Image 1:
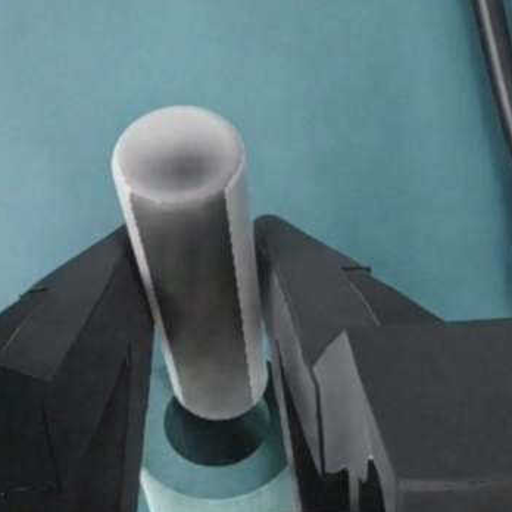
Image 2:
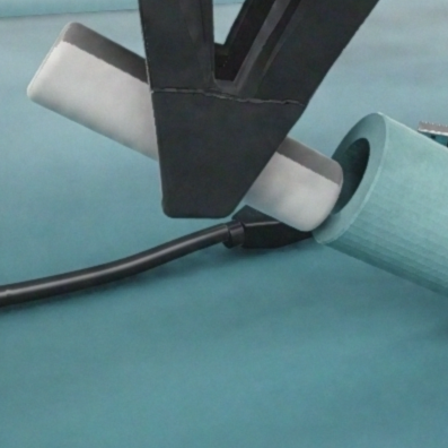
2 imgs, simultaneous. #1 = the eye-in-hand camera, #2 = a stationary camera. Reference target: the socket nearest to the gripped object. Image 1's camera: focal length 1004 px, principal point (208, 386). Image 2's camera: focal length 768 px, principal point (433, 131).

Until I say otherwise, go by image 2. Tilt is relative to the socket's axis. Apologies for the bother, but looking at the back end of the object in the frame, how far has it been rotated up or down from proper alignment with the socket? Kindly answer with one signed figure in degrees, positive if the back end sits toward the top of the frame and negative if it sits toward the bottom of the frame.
+2.5°
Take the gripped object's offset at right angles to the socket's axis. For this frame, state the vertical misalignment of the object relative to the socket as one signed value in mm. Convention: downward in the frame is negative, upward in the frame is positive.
-6.3 mm
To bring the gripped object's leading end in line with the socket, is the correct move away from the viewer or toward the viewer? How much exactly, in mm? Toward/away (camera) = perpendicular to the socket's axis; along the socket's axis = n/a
toward, 2.6 mm
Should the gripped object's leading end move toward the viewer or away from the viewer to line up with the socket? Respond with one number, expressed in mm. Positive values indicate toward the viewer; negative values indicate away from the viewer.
+2.6
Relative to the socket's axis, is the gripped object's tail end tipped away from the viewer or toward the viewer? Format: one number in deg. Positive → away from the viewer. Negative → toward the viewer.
-2.0
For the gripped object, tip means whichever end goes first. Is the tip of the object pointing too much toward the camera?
No
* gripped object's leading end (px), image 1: (220, 381)
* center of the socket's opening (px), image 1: (216, 420)
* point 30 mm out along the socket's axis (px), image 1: (203, 318)
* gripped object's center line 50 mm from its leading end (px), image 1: (188, 196)
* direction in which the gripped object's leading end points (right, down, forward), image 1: [0.09, 0.46, 0.88]
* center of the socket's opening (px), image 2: (346, 175)
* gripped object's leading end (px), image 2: (324, 198)
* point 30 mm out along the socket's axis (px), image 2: (214, 112)
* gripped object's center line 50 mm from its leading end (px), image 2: (95, 80)
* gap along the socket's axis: 1.3 mm
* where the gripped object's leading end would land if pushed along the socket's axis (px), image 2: (329, 201)
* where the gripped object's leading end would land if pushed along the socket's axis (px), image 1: (221, 385)
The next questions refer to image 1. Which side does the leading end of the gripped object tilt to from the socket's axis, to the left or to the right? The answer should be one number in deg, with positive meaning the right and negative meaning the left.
+1.6
